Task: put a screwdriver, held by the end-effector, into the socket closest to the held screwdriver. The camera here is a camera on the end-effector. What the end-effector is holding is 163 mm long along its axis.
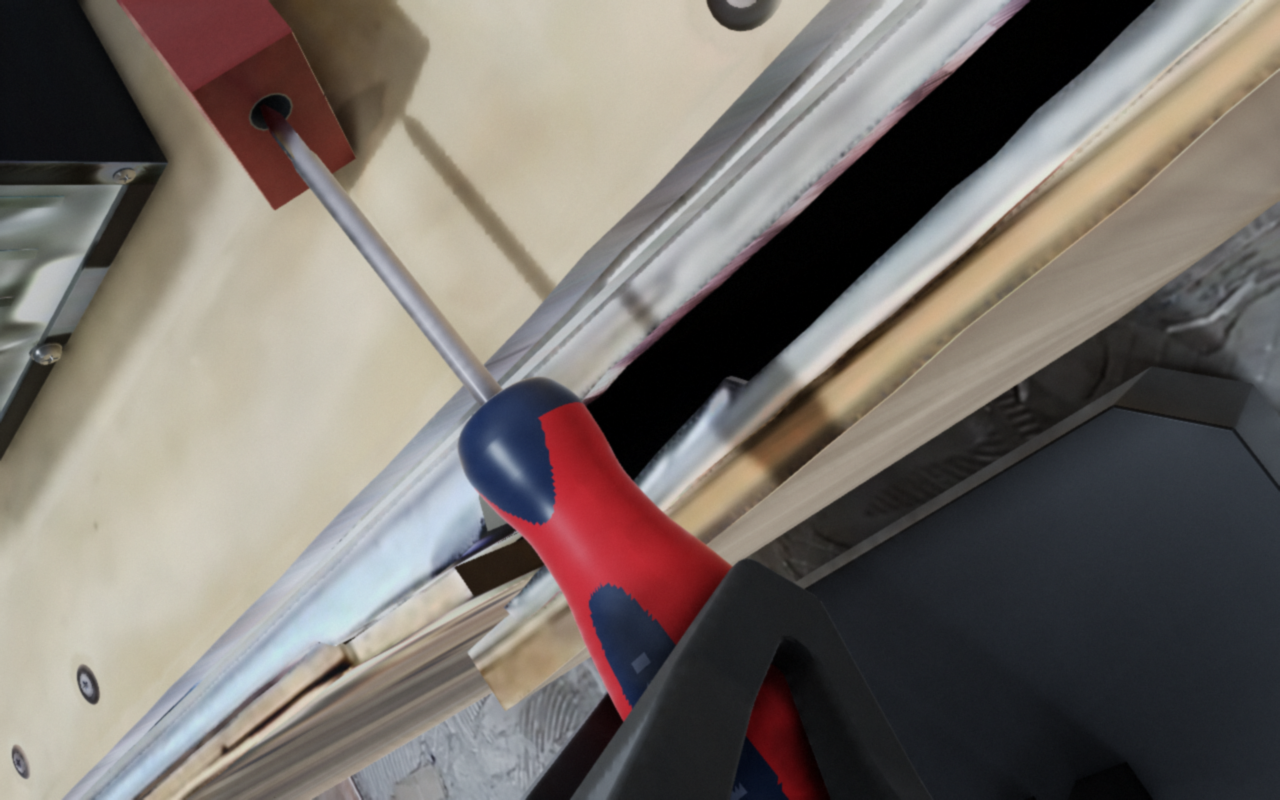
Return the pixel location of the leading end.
(261, 106)
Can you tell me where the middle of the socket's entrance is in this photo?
(271, 111)
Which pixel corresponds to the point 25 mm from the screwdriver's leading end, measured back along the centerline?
(338, 202)
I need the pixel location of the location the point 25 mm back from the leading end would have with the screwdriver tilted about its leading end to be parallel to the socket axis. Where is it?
(336, 202)
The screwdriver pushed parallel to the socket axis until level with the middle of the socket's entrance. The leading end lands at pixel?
(259, 102)
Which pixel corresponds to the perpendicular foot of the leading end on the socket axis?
(273, 115)
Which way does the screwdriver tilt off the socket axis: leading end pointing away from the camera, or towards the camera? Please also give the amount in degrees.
1 degree towards
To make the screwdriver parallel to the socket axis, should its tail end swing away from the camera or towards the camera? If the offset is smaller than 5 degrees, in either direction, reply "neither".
neither
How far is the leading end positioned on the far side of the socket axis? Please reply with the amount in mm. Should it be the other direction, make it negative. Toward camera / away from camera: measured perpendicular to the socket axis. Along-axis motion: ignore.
-3.6
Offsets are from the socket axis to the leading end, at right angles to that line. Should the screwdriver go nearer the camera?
No
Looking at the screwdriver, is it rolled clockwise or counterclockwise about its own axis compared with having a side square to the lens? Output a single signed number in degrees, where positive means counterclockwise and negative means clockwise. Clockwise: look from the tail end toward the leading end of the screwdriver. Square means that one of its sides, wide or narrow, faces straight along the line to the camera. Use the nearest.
-10
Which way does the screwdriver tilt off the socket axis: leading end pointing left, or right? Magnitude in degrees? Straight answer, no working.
0 degrees
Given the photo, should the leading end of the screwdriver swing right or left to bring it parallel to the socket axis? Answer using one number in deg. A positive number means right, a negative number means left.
0
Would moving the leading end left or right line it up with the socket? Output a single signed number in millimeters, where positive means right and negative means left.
0.7
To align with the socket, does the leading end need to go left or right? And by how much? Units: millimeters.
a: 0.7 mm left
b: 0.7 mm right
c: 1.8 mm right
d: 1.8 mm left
b
